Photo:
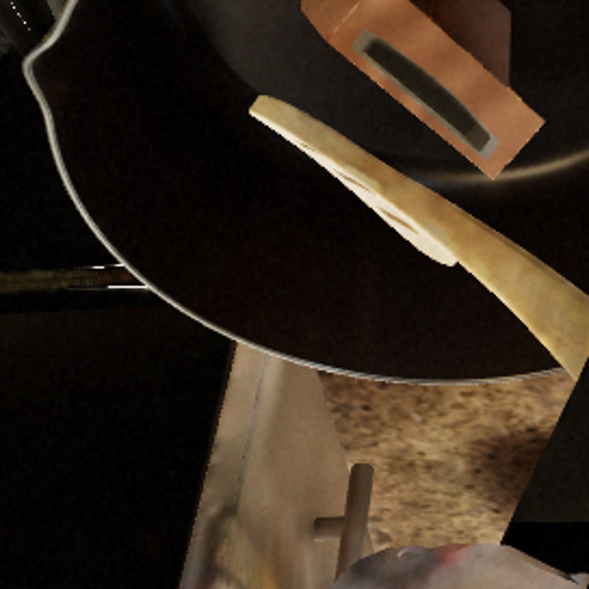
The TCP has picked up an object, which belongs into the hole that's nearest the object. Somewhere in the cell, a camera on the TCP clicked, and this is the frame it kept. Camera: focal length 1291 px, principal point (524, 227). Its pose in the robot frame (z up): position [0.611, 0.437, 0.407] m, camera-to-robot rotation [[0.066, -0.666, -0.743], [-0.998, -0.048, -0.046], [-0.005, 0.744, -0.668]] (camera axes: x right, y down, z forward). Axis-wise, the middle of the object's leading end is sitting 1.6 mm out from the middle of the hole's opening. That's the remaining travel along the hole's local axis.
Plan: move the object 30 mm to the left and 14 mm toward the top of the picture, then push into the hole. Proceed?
No. That move goes the wrong way. Swing the object's tail end 2.9° to the right and 15.2° toward the bottom of the picture, pivoting on its leading end. Move the object 30 mm to the right and 14 mm toward the top of the picture. Then slide it straight in.

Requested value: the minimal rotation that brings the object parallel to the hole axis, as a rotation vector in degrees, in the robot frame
[2, -14, -6]

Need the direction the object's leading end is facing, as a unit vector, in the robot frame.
[-0.61, 0.26, -0.75]

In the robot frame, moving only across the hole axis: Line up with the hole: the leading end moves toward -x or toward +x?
+x

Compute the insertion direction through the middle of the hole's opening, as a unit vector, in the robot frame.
[-0.38, 0.33, -0.86]

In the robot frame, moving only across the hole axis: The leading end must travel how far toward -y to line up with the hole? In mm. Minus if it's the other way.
27

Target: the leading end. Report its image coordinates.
(328, 158)

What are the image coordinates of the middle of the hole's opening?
(430, 94)

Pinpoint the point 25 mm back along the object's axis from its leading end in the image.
(343, 169)

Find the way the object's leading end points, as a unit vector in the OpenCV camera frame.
[-0.29, -0.16, 0.94]

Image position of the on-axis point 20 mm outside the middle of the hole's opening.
(452, 118)

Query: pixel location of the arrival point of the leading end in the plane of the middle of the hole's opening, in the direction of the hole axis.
(327, 156)
